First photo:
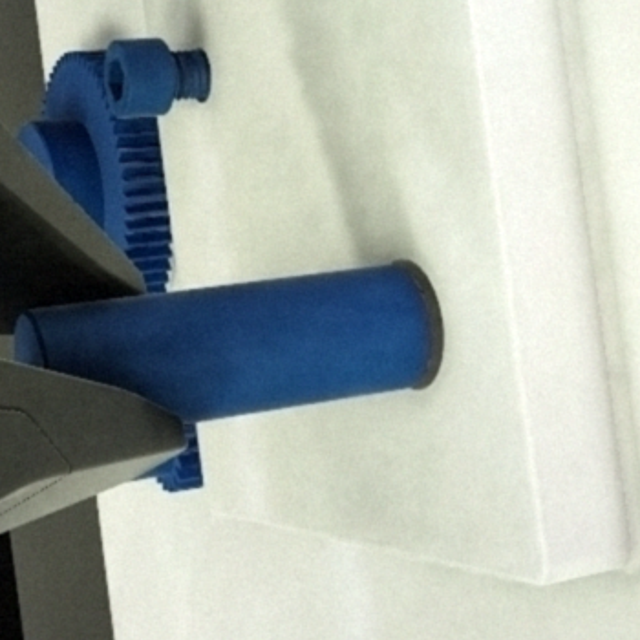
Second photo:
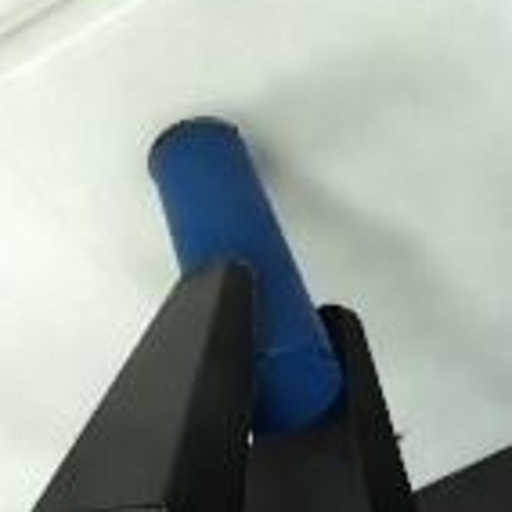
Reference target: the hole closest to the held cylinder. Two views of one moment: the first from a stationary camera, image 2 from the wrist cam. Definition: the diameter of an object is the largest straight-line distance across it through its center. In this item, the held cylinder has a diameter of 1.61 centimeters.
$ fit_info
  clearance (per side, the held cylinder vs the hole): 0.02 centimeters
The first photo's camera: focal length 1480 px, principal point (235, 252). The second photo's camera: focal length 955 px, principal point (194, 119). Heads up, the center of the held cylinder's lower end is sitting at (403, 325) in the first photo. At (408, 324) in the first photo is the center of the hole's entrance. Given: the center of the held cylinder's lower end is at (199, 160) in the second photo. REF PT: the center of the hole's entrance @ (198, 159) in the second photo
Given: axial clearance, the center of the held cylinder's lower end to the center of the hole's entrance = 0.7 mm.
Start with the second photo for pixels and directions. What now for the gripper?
It's lined up and straight, so slide it straight in.
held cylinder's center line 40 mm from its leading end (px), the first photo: (105, 368)
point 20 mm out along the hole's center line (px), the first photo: (267, 344)
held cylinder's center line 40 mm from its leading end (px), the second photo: (262, 339)
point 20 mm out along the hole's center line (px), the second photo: (222, 239)
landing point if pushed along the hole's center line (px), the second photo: (198, 158)
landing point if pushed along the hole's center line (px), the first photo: (407, 324)

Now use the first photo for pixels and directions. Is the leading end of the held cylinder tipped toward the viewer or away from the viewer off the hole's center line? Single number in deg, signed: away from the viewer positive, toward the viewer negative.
-2

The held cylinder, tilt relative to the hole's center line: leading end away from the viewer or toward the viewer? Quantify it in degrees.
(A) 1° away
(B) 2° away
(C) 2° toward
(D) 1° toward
C
